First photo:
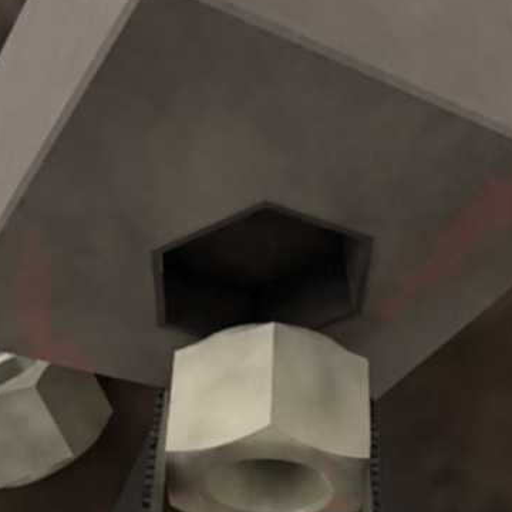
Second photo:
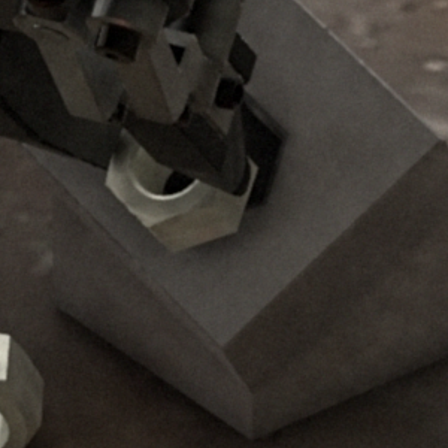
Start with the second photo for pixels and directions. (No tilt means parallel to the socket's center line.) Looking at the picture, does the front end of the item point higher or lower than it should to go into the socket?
lower
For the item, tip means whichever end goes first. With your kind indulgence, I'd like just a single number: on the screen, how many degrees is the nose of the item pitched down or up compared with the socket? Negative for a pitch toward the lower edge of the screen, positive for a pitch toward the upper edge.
-3°
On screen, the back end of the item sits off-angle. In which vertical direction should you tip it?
Down
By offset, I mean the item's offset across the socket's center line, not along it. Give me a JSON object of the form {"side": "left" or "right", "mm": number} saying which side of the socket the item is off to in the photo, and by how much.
{"side": "left", "mm": 2}
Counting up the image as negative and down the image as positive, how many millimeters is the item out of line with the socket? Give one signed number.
+8 mm
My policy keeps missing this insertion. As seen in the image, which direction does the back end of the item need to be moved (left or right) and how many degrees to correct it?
Right, 7 degrees
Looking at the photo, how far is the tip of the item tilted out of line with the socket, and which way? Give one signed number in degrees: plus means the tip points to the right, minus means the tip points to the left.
7°
